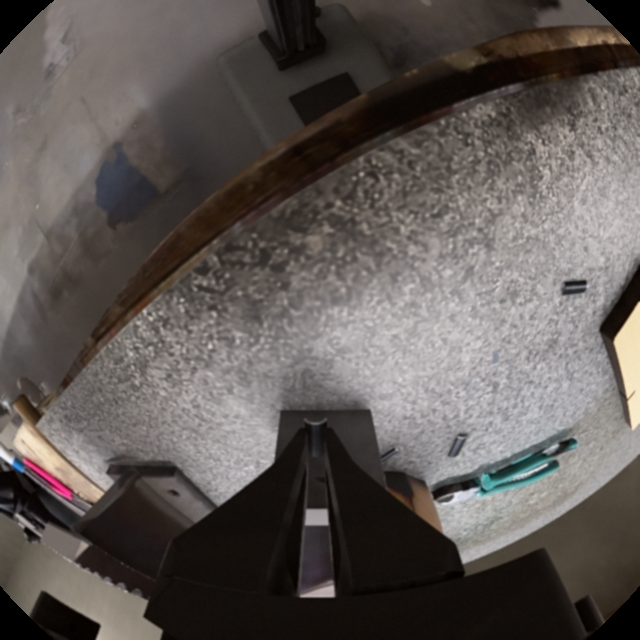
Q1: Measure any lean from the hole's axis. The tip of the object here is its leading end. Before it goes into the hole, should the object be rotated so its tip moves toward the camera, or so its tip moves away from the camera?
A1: It should be rotated so its tip moves toward the camera.
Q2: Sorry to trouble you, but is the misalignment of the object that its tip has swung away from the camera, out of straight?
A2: Yes
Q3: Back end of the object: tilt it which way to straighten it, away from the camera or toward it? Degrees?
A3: Away from the camera, 4°
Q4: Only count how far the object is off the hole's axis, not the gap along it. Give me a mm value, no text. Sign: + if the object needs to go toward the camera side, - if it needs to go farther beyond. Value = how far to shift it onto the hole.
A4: 2
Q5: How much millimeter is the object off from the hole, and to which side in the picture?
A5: 4 mm to the left
